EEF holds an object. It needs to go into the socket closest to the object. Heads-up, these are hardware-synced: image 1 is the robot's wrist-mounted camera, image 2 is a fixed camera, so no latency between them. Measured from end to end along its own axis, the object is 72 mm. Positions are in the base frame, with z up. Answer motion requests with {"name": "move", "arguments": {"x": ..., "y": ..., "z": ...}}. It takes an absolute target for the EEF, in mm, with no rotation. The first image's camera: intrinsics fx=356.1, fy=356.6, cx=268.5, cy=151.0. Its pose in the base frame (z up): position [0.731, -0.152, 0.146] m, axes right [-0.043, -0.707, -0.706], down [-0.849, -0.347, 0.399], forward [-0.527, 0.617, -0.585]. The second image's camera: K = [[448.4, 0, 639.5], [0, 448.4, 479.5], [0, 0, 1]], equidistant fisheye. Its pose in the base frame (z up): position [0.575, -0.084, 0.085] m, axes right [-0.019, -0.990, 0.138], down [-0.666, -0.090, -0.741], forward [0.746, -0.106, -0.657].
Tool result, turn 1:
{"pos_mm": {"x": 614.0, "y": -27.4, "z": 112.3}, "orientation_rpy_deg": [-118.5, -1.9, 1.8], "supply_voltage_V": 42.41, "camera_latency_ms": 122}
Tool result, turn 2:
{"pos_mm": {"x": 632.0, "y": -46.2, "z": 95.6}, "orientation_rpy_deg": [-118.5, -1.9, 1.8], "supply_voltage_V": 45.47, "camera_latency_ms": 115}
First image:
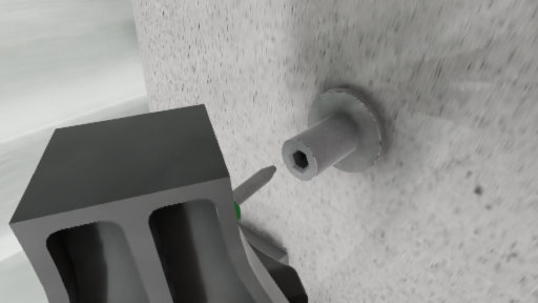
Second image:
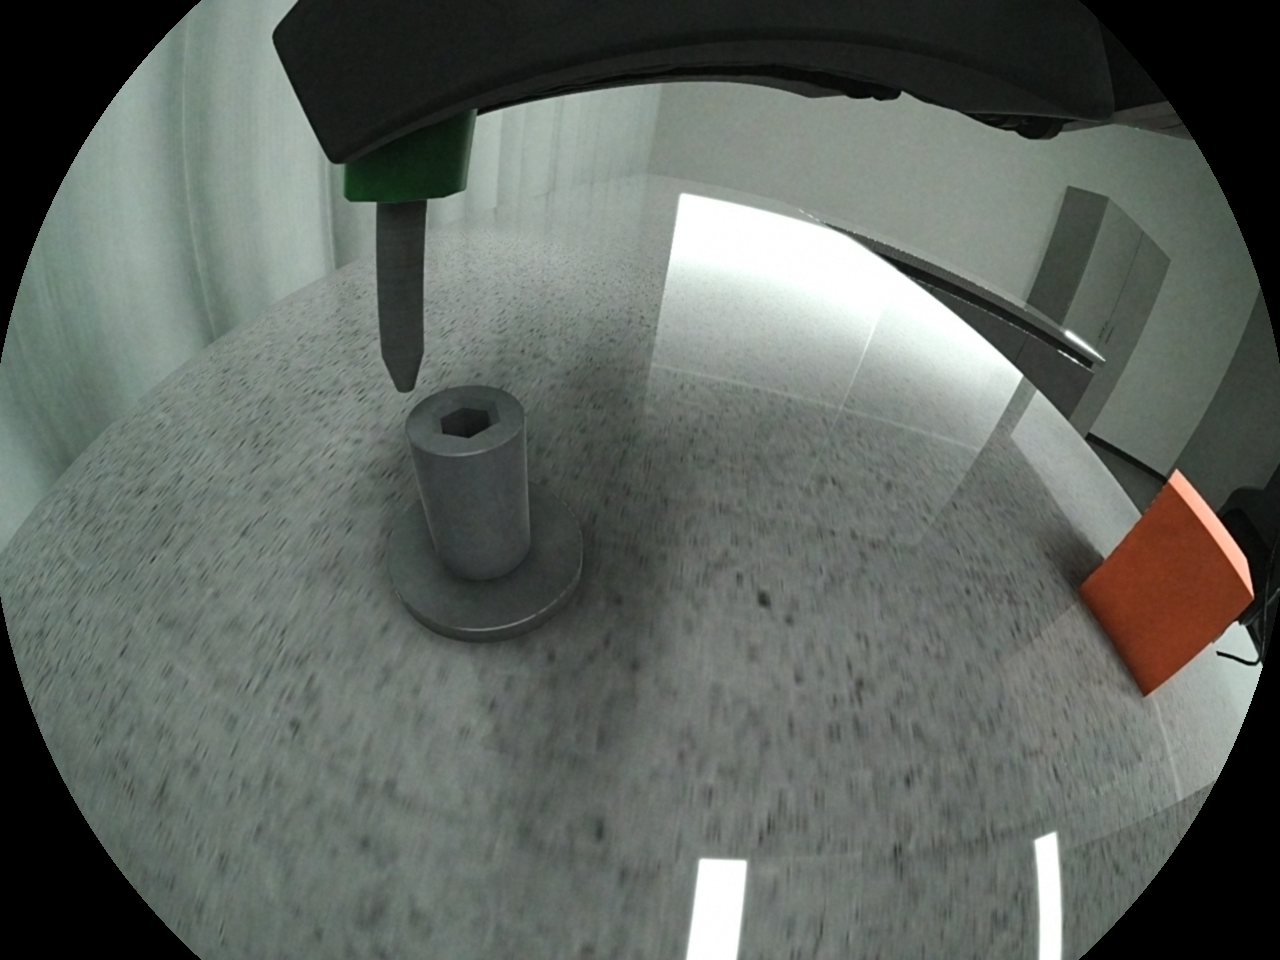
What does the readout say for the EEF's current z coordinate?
95.6
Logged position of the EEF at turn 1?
{"x": 614.0, "y": -27.4, "z": 112.3}
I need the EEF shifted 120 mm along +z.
{"name": "move", "arguments": {"x": 632.0, "y": -46.2, "z": 215.6}}
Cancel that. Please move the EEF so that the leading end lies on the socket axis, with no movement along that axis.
{"name": "move", "arguments": {"x": 636.2, "y": -54.8, "z": 95.6}}
